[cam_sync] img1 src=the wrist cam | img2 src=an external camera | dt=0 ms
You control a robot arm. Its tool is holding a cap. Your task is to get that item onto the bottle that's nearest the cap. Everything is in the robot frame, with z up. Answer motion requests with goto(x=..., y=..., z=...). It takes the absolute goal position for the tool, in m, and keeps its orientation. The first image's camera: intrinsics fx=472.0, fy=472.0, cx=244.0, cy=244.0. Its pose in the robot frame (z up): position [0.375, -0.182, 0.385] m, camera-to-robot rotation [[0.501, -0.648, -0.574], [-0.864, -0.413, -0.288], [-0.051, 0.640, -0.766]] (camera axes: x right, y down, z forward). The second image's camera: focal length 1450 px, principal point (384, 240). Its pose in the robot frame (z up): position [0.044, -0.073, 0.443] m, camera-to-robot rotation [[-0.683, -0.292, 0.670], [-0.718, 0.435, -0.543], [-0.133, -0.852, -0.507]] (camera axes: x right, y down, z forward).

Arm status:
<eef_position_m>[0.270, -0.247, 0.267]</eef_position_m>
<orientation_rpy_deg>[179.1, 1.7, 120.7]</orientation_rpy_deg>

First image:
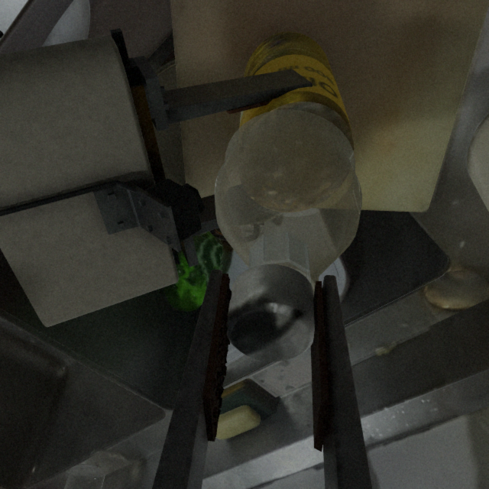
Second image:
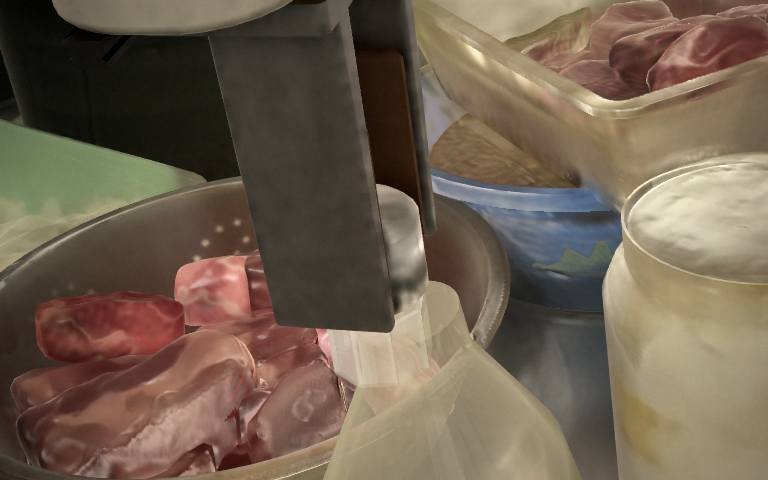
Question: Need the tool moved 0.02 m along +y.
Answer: goto(x=0.270, y=-0.227, z=0.267)
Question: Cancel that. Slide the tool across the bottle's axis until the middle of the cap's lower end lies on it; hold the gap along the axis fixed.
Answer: goto(x=0.271, y=-0.250, z=0.267)
